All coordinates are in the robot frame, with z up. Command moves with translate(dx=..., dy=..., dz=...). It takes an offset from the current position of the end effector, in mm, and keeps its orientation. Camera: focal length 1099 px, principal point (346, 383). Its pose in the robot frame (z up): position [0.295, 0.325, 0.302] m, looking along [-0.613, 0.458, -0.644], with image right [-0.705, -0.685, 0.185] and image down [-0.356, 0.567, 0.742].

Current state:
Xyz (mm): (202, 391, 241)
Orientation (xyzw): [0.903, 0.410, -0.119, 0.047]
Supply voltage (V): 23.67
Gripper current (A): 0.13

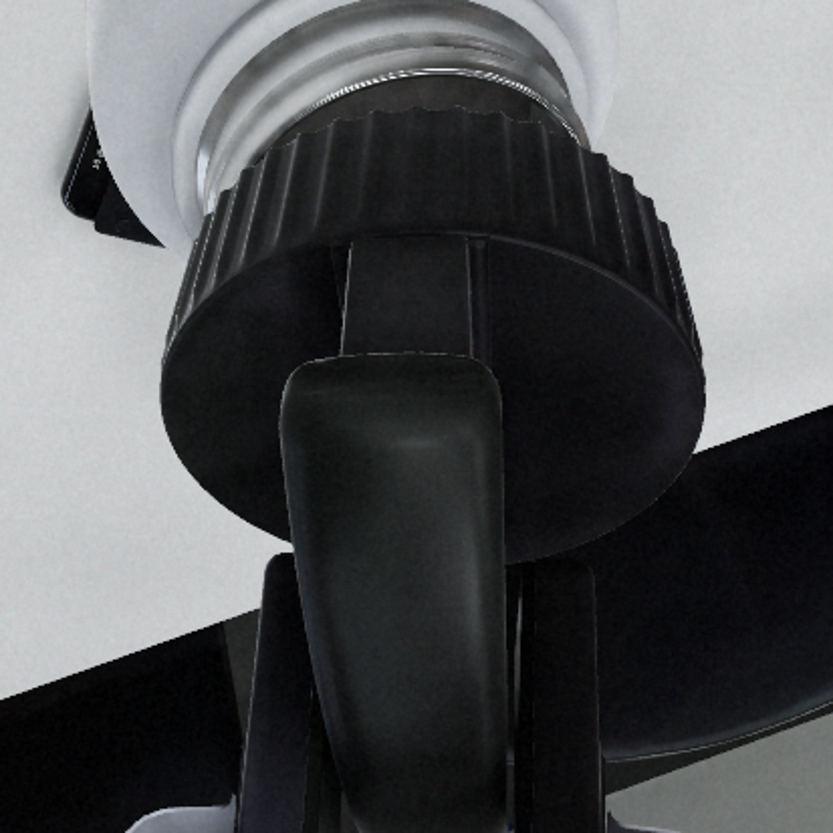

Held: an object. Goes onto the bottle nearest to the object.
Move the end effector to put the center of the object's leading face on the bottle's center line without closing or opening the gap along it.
translate(dx=0, dy=0, dz=0)
